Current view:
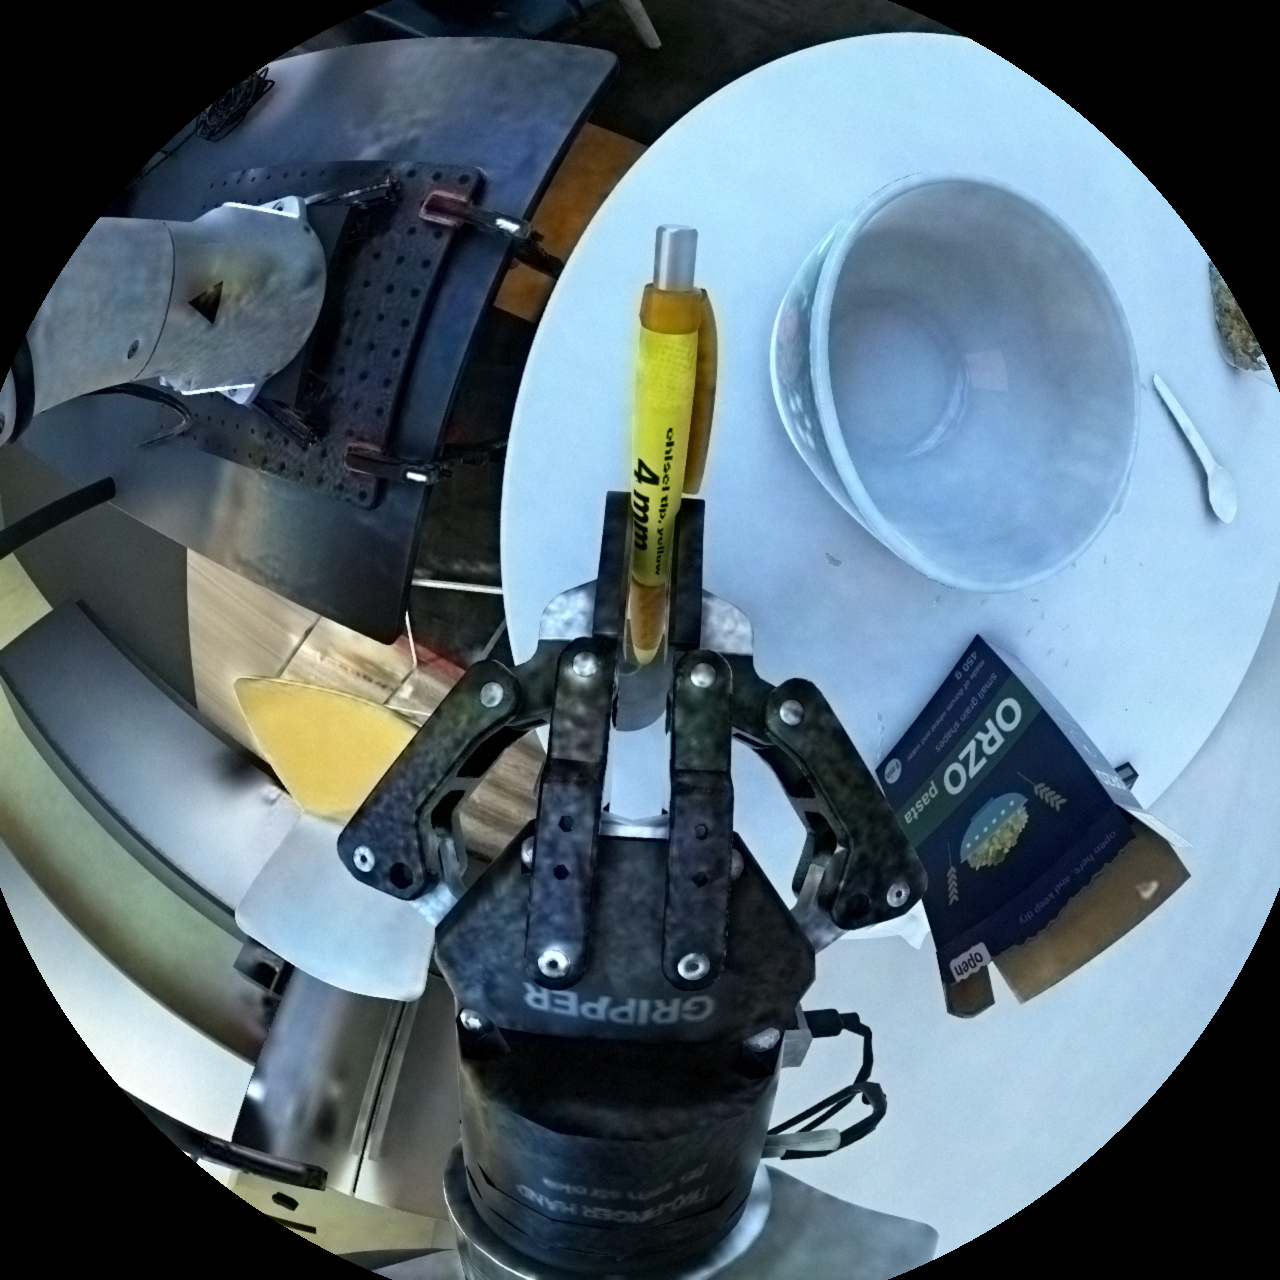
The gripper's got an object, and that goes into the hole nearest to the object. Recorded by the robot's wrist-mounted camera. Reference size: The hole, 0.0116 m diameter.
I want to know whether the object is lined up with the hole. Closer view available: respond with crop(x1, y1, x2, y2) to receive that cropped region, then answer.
crop(600, 570, 730, 700)
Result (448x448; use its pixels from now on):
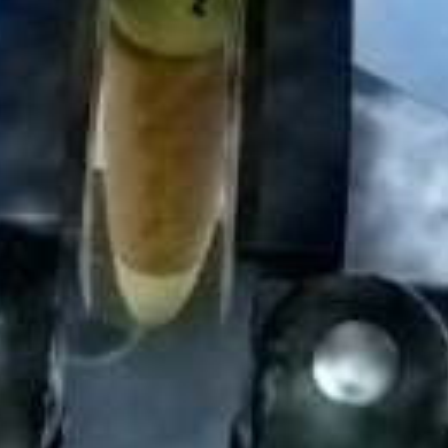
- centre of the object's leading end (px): (153, 306)
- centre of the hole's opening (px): (86, 308)
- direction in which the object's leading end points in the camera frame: [-0.03, 0.52, 0.85]
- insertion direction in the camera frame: [-0.01, 0.52, 0.86]
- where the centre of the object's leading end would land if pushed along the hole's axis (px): (153, 312)
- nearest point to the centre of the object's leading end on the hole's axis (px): (86, 302)
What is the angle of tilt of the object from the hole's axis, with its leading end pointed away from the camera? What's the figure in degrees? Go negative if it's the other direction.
0
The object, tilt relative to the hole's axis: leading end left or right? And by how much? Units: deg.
1° left
